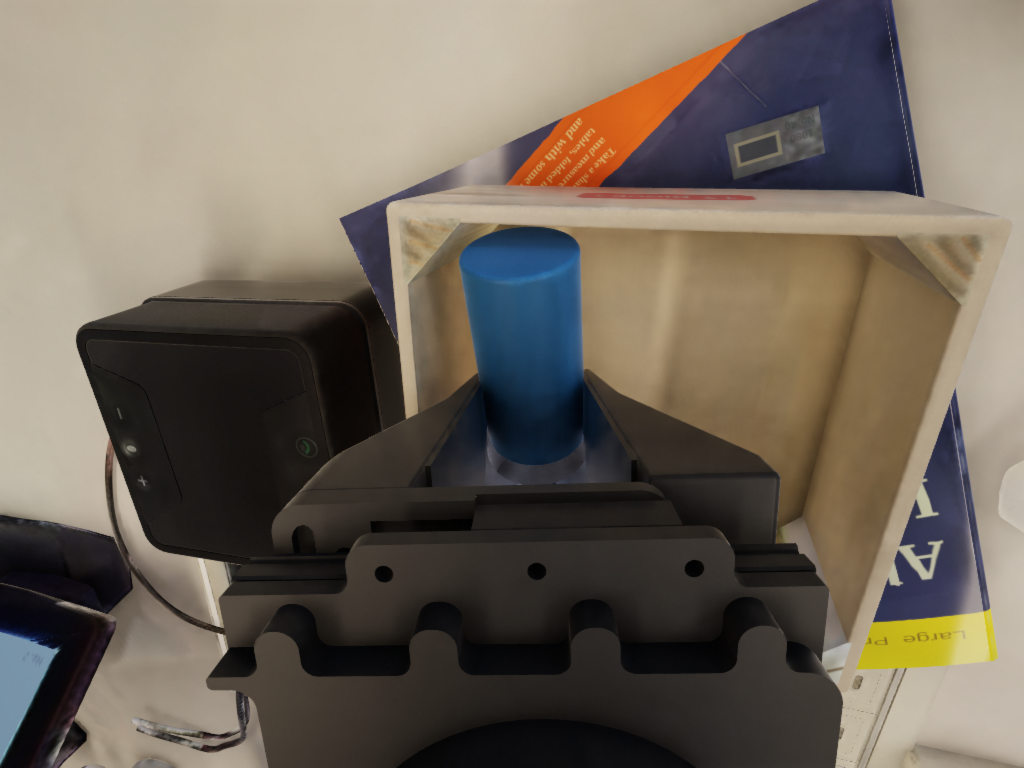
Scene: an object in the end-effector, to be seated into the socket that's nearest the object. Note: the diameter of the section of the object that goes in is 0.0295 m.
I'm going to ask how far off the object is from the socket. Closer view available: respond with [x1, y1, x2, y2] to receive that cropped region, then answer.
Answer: [340, 180, 700, 540]
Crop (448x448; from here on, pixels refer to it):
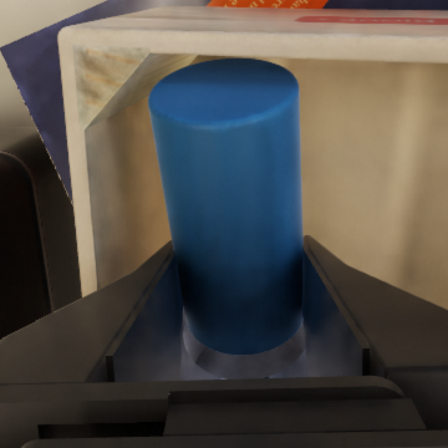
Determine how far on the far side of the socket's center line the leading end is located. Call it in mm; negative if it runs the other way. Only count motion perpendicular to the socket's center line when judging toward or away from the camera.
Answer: +3.1
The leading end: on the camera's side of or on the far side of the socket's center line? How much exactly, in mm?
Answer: Far side, 3.1 mm
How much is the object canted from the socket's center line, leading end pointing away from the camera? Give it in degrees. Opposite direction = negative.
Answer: -4
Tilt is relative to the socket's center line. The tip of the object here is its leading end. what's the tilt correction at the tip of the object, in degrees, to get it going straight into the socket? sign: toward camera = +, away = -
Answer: -4°
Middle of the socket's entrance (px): (246, 329)
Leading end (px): (245, 313)
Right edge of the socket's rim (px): (309, 322)
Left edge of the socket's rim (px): (183, 335)
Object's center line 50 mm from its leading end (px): (226, 134)
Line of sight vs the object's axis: 47°
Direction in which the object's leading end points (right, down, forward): [0.10, 0.78, 0.62]
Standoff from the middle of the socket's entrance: 2.4 mm
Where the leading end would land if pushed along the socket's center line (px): (246, 320)
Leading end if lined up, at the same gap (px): (245, 322)
